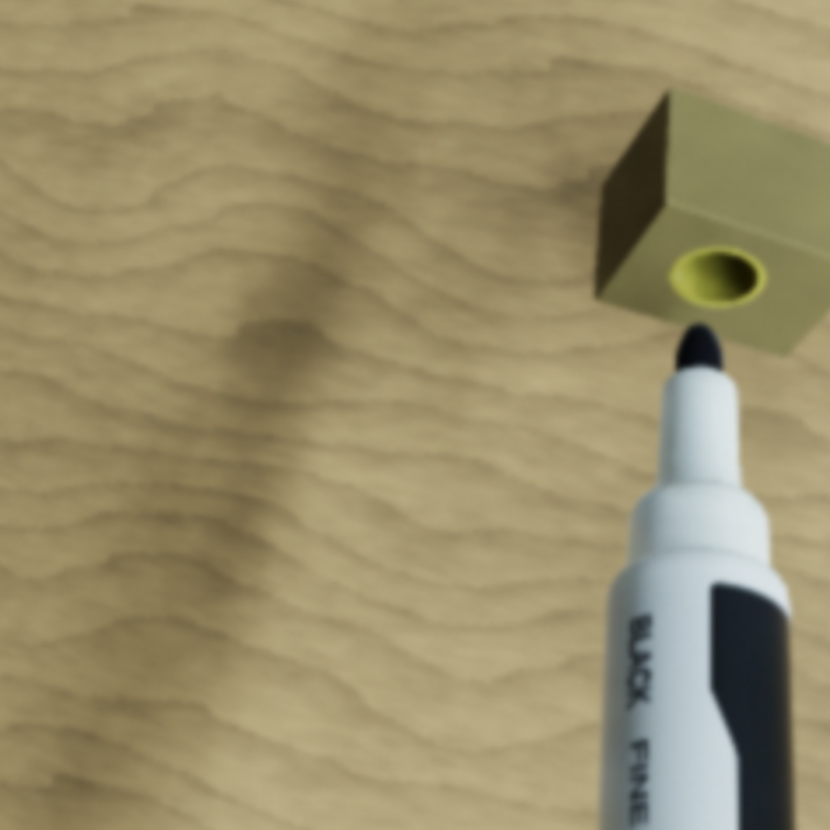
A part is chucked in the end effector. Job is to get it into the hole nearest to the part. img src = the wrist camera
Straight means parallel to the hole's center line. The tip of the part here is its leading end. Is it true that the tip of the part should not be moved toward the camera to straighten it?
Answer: No
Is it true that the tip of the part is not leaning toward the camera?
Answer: Yes
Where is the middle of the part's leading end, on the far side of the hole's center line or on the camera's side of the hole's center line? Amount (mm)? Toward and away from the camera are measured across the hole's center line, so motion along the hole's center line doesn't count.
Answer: 0 mm
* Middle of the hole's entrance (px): [717, 277]
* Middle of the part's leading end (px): [699, 326]
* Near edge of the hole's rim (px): [718, 252]
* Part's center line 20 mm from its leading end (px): [698, 512]
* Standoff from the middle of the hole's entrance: 6 mm
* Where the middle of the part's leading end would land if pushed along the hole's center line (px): [700, 275]
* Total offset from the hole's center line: 2 mm
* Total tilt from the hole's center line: 3°
